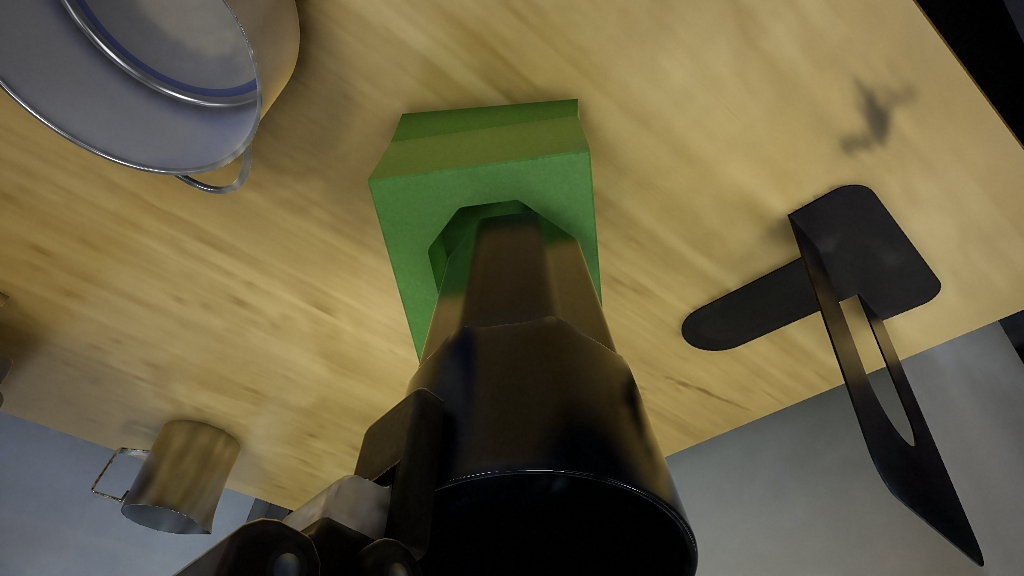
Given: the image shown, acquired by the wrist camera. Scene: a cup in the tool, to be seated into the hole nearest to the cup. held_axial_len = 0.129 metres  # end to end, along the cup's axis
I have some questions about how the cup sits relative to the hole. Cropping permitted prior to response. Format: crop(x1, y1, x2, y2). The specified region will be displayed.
crop(210, 26, 760, 576)
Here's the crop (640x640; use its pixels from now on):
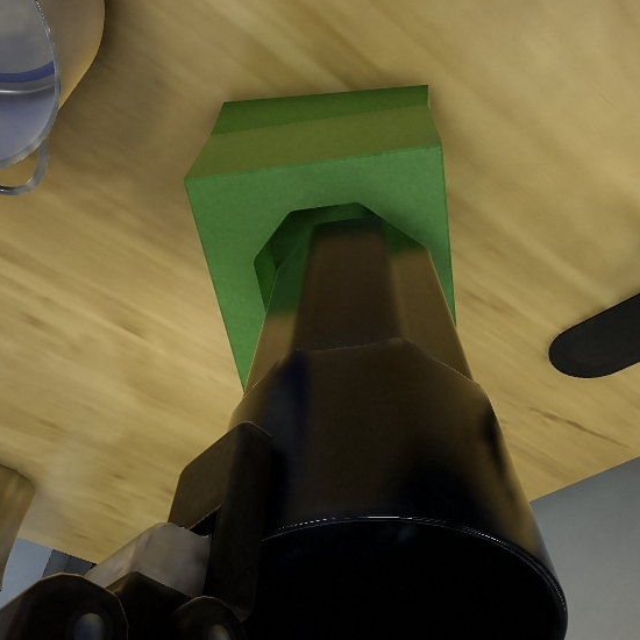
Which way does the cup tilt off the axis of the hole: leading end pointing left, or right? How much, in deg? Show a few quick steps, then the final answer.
Leading end at (356, 283)
50 mm back along its center line: (360, 376)
If it were straight, that would be at (357, 367)
The difference has a component of 2.9 px right
At about 3.45 px/mm, that's 2.9 / 3.45 = 0.8 mm
Its rear end leans asin(0.8 / 50) = 1° that way, so its leading end points left
Final answer: Left, 1 degree
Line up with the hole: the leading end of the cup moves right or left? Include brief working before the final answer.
Leading end at (356, 283), hole at (337, 279)
Gap along the axis ≈ 14.7 mm
Pushed straight in, it lands at (356, 264)
Its miss has a component of 19.1 px right
Scale that way ≈ 2.68 px/mm
Offset = 19.1 / 2.68 = 7.1 mm
Final answer: Left
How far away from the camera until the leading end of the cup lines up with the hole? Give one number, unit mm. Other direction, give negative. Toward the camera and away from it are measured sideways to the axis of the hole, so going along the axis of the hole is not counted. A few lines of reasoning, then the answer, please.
Leading end at (356, 283), hole at (337, 279)
Gap along the axis ≈ 14.7 mm
Pushed straight in, it lands at (356, 264)
Its miss has a component of 15.8 px closer to the camera
Scale that way ≈ 2.37 px/mm
Offset = 15.8 / 2.37 = 6.7 mm
Final answer: 6.7
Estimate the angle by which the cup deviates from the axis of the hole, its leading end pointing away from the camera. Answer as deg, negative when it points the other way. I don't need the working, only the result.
-4
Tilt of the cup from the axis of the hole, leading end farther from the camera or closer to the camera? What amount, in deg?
Closer, 4 degrees
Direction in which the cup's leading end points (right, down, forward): [-0.01, -0.57, 0.82]
